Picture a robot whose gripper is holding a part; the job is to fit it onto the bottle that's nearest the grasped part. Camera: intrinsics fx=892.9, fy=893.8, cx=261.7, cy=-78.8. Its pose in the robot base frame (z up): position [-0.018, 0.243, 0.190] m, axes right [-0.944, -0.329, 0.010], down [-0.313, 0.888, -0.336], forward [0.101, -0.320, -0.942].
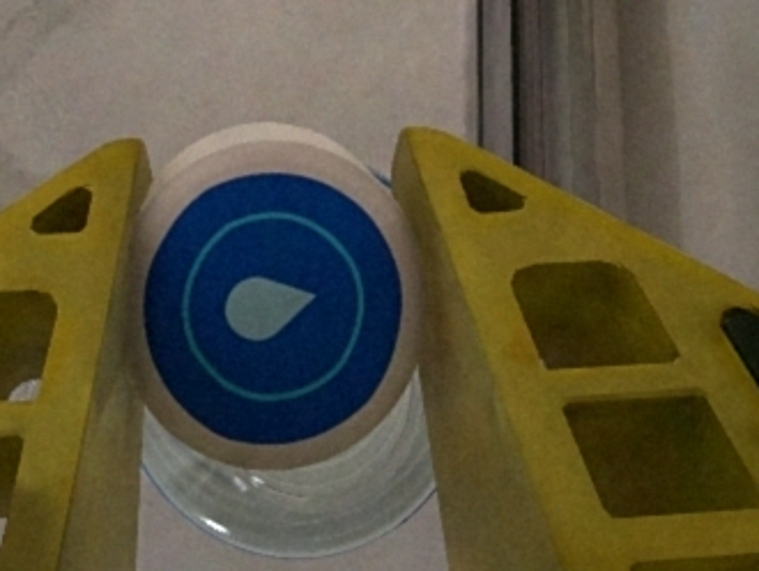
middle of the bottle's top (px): (312, 382)
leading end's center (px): (265, 264)
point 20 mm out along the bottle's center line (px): (326, 414)
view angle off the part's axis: 13.8°

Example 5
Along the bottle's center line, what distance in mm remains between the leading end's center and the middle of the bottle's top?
Hard to tell when looking along the axis: about 3 to 15 mm. A look from the side would help.
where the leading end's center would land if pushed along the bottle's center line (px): (264, 262)

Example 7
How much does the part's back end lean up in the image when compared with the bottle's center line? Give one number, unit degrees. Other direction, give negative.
-12.1

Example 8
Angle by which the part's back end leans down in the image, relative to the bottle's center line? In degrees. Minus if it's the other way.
12.1

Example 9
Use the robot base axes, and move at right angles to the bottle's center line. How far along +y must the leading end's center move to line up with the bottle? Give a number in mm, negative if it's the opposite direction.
10.4

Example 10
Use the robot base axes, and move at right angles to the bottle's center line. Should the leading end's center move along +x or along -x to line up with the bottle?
-x

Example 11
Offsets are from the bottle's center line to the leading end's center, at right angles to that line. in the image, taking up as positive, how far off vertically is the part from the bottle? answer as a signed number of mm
+13.0 mm

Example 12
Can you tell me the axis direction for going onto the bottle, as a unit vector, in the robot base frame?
[0.00, 0.00, -1.00]

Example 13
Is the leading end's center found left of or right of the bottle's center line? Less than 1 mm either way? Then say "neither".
left

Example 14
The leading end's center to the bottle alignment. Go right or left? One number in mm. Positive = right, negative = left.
5.6

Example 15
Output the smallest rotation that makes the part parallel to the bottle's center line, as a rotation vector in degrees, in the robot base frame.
[11, 6, 0]
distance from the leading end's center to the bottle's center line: 14.2 mm
